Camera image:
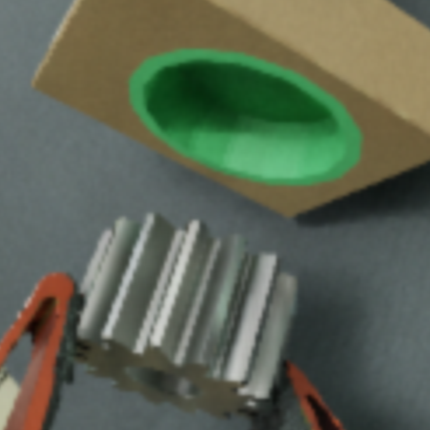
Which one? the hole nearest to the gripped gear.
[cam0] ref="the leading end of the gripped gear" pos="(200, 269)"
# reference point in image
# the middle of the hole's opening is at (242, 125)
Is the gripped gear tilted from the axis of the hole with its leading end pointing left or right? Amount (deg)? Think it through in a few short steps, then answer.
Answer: Leading end at (200, 269)
20 mm back along its center line: (171, 358)
If it were straight, that would be at (170, 360)
The difference has a component of 0.1 px left
At about 5.12 px/mm, that's 0.1 / 5.12 = 0.0 mm
Its rear end leans asin(0.0 / 20) = 0° that way
=> 0°
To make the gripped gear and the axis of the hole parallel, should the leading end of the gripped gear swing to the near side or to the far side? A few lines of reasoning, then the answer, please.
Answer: If it were straight, the gripped gear would be seen about 74° from end-on
It's seen about 66° from end-on
Its rear end leans 74 - 66 = 8° to the near side, so its leading end points to the far side
=> Near side
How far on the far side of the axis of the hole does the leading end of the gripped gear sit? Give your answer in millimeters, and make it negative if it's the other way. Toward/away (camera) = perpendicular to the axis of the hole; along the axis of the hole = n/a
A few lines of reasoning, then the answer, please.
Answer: Leading end at (200, 269), hole at (242, 125)
Gap along the axis ≈ 29.2 mm
Pushed straight in, it lands at (238, 149)
Its miss has a component of 23.8 px to the far side
Scale that way ≈ 2.17 px/mm
Offset = 23.8 / 2.17 = 11.0 mm
=> 11.0
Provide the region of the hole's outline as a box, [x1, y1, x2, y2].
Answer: [144, 60, 344, 178]
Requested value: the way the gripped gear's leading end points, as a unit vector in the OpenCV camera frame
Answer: [0.25, -0.78, 0.58]
